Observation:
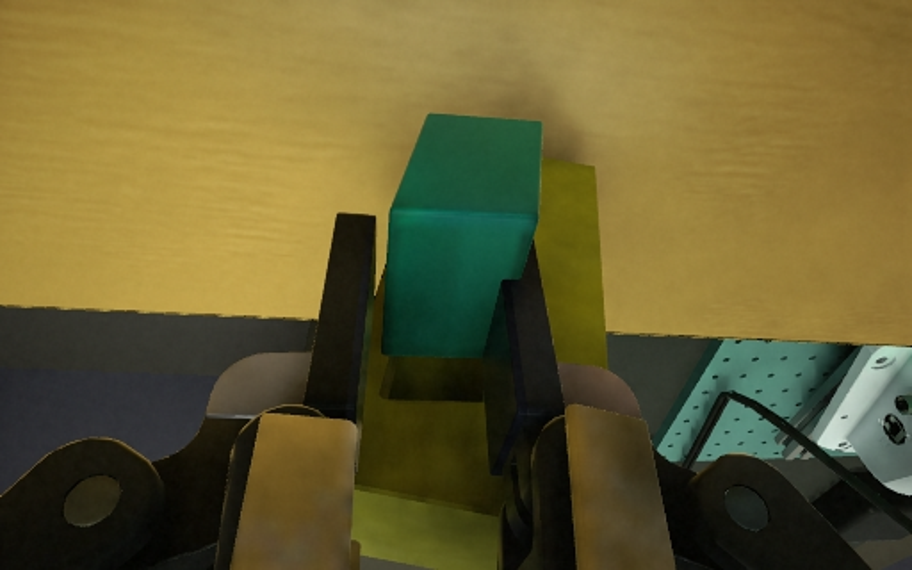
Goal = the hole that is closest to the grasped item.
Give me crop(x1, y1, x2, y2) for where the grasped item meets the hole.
crop(190, 100, 660, 570)
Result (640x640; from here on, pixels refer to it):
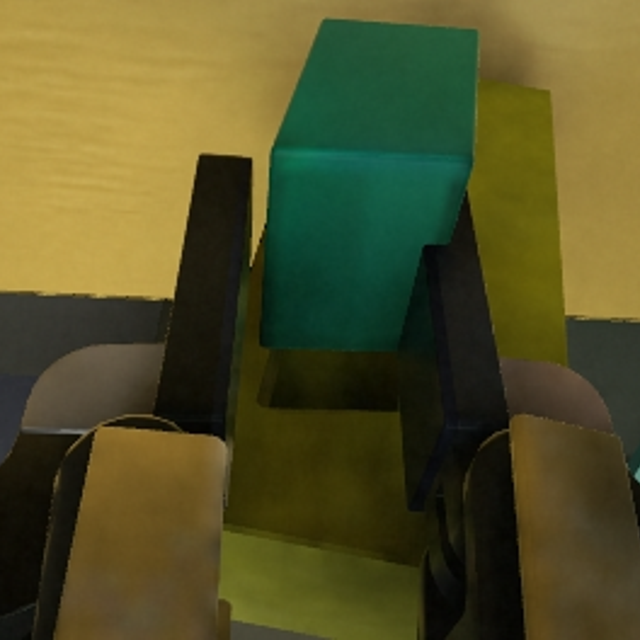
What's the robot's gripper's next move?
Swing the grasped item's rear end 2.8 deg to the near side, pivoting on its leading end. Shift the grasped item 2.6 mm to the far side. Then guide it straight in.
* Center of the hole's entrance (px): (347, 327)
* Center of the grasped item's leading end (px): (354, 274)
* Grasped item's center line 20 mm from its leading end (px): (368, 169)
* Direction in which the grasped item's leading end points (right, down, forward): [-0.10, 0.72, 0.69]
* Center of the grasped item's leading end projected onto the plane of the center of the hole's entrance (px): (343, 340)
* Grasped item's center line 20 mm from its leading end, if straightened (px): (370, 174)
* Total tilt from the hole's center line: 2.9 deg
